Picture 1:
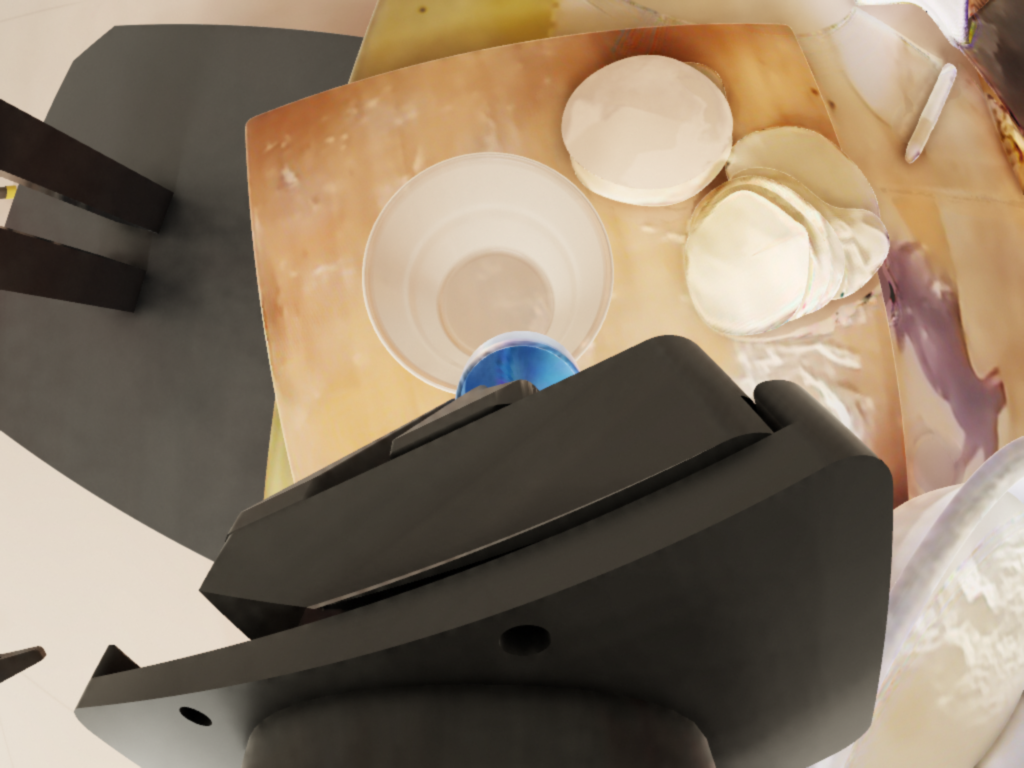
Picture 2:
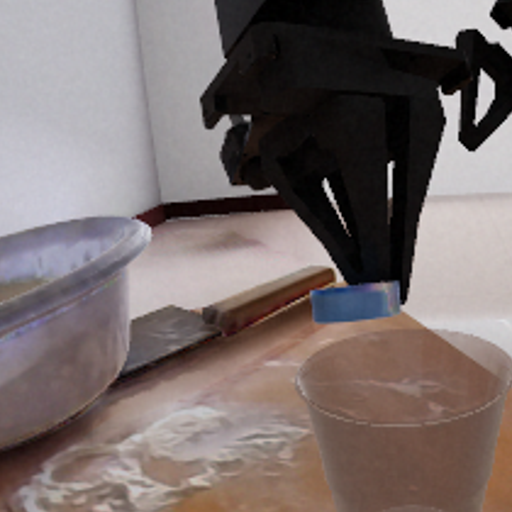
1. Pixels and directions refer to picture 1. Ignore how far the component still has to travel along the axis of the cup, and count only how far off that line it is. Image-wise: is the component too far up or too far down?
Too far down

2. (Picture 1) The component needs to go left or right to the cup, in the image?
Left

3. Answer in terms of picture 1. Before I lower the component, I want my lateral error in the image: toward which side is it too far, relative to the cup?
The right.

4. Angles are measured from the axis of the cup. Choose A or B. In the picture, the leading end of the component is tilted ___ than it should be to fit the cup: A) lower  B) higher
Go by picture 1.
B
